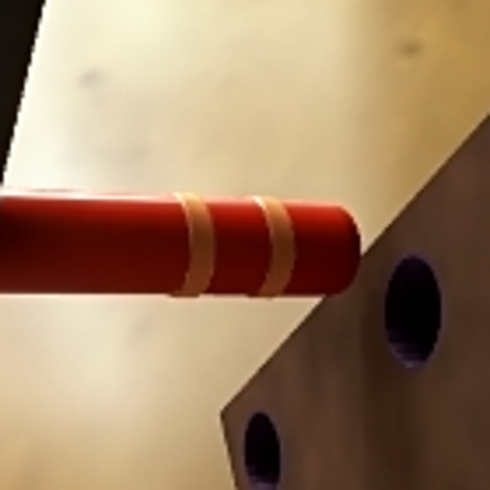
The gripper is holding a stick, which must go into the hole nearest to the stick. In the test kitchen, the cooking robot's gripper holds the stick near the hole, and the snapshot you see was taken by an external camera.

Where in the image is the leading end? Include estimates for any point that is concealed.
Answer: (344, 251)
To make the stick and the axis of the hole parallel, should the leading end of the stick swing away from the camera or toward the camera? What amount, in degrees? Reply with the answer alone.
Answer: Toward, 3°
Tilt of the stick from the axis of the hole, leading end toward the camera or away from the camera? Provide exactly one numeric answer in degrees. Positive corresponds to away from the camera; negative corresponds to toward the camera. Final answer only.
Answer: 3
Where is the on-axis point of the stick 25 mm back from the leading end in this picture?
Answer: (51, 242)
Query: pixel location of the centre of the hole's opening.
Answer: (412, 312)
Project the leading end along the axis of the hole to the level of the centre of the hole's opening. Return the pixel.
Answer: (365, 251)
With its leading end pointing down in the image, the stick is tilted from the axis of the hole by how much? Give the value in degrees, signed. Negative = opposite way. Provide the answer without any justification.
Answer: 0
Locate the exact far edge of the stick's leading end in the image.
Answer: (322, 251)
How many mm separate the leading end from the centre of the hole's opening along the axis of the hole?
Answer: 2.0 mm
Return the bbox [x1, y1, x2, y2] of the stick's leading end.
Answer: [322, 204, 368, 296]
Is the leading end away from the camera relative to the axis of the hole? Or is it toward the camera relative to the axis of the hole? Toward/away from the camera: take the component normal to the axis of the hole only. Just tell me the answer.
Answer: Away
